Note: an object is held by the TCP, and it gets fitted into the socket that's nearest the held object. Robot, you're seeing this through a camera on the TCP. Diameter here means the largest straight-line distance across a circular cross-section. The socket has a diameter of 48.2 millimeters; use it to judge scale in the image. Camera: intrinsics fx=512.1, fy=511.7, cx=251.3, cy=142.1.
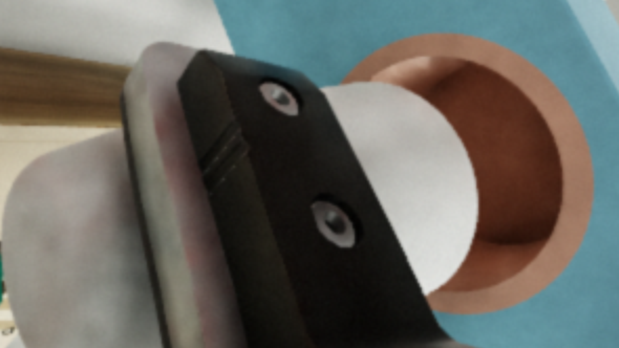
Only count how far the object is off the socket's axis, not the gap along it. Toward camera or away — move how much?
10 mm toward the camera.

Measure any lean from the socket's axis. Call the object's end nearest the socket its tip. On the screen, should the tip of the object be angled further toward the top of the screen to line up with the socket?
Yes

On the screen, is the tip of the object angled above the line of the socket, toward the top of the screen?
No

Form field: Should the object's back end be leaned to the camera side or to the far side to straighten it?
The back end should be leaned 4° to the camera side.

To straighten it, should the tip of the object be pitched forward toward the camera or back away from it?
The tip should be pitched back away from the camera.

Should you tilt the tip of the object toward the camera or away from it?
away
